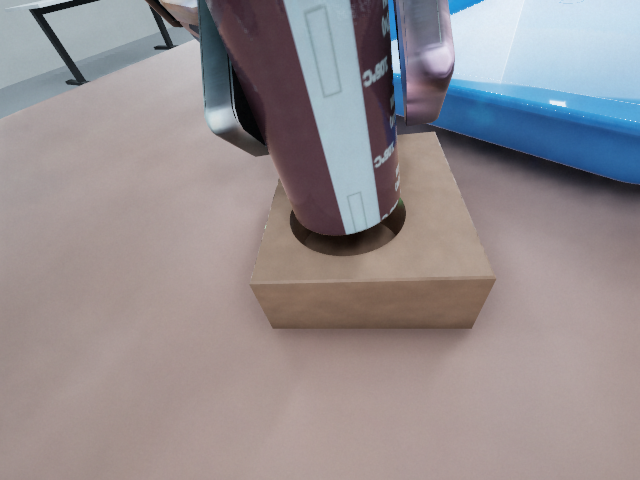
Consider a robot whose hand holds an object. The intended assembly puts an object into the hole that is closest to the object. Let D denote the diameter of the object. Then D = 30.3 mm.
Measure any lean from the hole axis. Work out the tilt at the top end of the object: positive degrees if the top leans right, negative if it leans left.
-6°
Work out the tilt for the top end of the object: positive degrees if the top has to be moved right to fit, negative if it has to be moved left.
+6°
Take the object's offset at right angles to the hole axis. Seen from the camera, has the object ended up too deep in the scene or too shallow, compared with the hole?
Too deep
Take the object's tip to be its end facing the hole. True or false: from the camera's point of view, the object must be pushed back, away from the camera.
False
